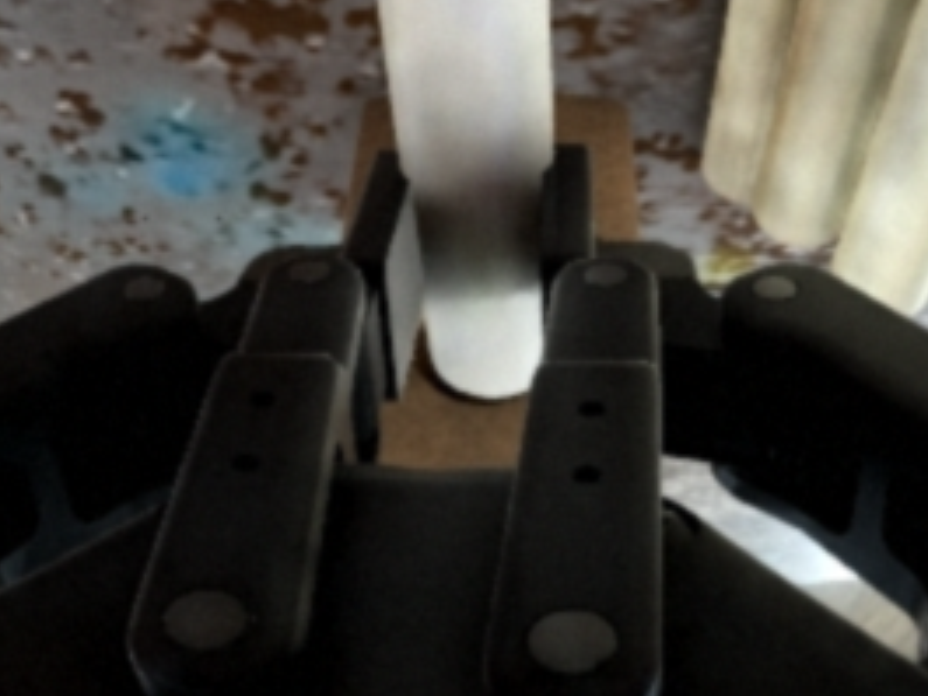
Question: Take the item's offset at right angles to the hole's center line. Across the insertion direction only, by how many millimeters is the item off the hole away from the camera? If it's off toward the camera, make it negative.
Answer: -5.4 mm

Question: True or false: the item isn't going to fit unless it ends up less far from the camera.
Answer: False

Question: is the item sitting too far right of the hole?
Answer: yes

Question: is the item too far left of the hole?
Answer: no

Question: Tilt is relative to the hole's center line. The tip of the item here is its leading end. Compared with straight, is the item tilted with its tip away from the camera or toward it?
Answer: It's tilted with its tip toward the camera.

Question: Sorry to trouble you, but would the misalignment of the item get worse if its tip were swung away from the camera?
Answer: No
